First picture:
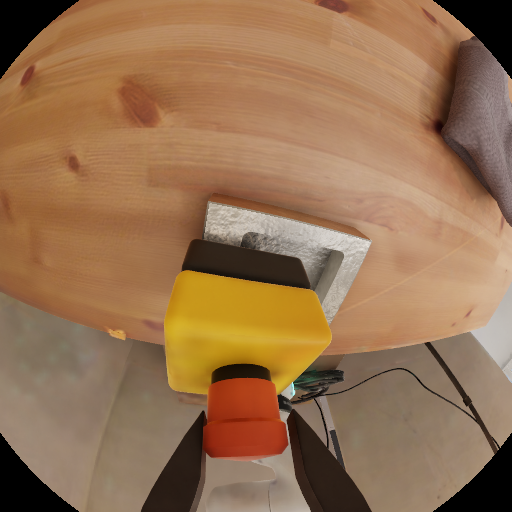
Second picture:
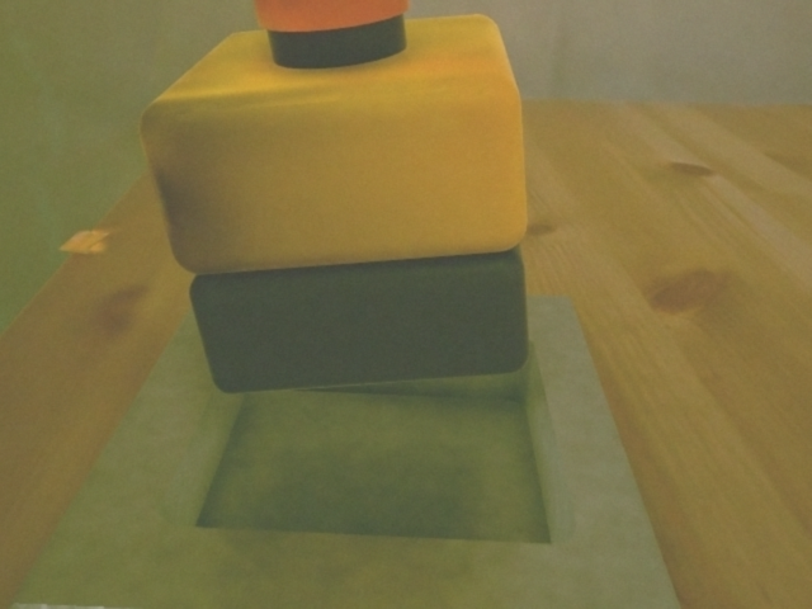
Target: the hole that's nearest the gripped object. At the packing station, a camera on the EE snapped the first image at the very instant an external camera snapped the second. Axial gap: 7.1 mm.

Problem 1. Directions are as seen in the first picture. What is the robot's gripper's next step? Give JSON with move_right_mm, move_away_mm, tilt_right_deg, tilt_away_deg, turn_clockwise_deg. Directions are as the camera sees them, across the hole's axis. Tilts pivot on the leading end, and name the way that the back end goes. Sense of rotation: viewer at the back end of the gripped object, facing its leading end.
{"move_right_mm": 33.3, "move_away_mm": 11.8, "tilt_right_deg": 2, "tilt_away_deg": -8, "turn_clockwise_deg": -1}
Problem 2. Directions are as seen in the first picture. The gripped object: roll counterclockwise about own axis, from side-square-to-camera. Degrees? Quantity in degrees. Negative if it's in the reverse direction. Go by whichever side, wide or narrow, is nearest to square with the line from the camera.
-12
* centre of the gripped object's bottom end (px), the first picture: (237, 287)
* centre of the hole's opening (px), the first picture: (283, 287)
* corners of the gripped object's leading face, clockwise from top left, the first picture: (191, 235), (302, 257), (269, 322), (185, 310)
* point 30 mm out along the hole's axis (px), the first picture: (291, 313)
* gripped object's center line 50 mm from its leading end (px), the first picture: (237, 350)
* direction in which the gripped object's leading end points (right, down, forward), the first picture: [-0.06, -0.58, 0.81]
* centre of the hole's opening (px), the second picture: (378, 412)
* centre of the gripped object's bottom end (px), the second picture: (380, 311)
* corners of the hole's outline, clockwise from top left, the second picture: (243, 323), (531, 335), (581, 544), (150, 526)
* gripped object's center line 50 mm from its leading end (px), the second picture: (351, 121)
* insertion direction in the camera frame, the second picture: [-0.03, 0.90, 0.45]
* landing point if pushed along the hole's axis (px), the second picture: (380, 335)
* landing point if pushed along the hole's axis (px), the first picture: (237, 282)
